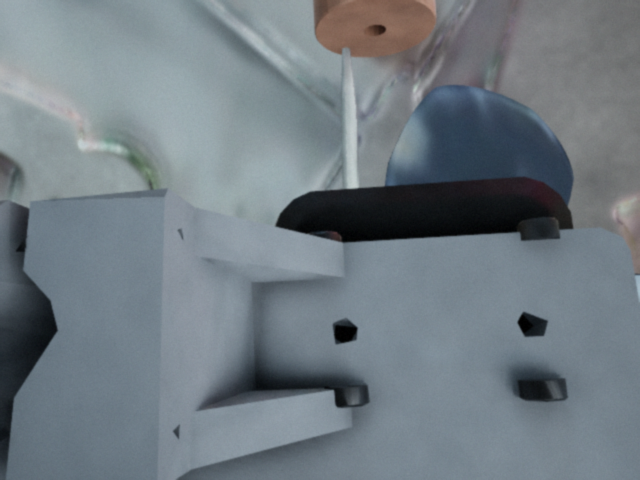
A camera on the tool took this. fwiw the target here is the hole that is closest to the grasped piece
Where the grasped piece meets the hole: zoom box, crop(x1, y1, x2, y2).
crop(250, 0, 420, 170)
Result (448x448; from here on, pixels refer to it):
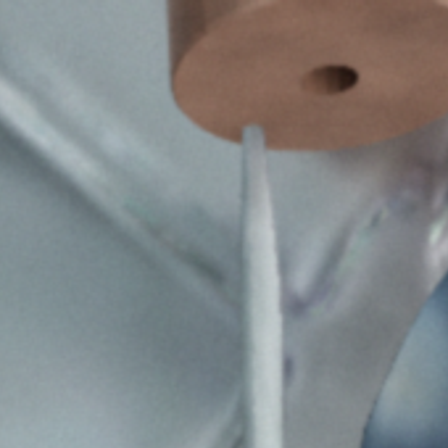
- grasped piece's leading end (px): [253, 129]
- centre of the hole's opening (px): [328, 80]
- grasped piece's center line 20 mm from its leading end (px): [258, 278]
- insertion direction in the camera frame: [-0.04, -0.99, 0.09]
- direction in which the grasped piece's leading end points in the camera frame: [-0.03, -1.00, 0.02]
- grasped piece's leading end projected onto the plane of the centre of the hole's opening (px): [252, 107]
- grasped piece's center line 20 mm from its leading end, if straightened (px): [260, 274]

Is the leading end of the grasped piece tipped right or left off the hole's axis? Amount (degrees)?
1° right

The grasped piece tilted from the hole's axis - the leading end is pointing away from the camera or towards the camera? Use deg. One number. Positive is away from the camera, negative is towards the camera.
-4

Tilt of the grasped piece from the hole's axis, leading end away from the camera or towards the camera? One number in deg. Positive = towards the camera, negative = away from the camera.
4

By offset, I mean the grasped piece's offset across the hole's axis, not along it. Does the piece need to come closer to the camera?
Yes.
